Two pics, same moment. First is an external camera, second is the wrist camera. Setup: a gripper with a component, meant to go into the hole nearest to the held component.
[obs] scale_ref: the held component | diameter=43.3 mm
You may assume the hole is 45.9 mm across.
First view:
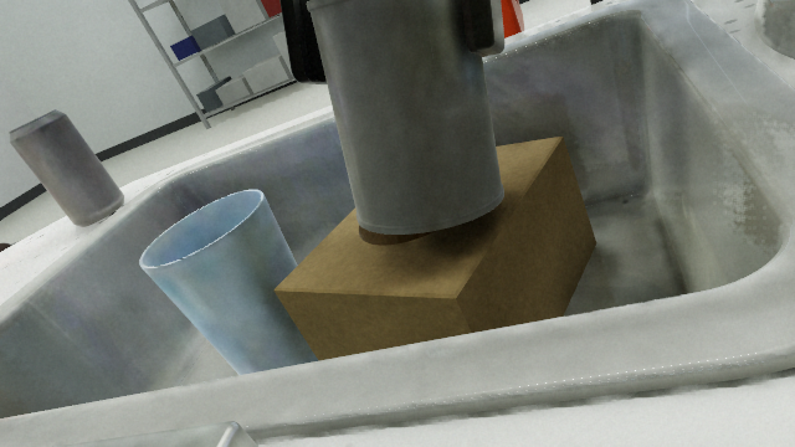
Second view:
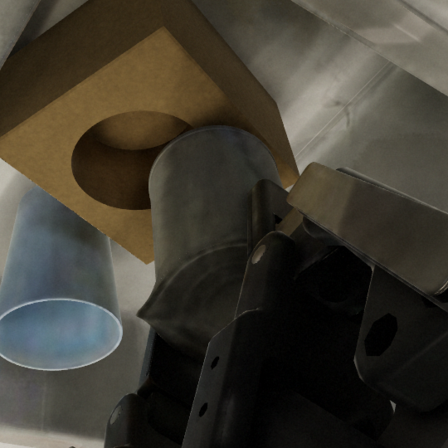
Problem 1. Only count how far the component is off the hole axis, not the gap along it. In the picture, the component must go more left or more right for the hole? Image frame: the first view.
More left

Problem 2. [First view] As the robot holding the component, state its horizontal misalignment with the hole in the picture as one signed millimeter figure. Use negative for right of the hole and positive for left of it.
-2.8 mm

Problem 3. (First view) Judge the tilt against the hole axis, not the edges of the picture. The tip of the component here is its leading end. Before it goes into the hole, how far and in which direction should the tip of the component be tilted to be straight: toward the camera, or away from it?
5° away from the camera

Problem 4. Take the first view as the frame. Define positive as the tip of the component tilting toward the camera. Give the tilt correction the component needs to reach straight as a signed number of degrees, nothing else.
-5

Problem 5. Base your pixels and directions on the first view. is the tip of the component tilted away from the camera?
no

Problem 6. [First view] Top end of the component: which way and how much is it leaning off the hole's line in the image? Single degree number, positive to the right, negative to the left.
13°

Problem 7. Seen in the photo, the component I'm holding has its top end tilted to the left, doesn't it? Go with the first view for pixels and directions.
No

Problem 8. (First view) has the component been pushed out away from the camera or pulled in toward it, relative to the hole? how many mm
pulled in toward the camera, 23.7 mm

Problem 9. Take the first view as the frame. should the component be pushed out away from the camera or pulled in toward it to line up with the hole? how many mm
pushed out away from the camera, 23.7 mm
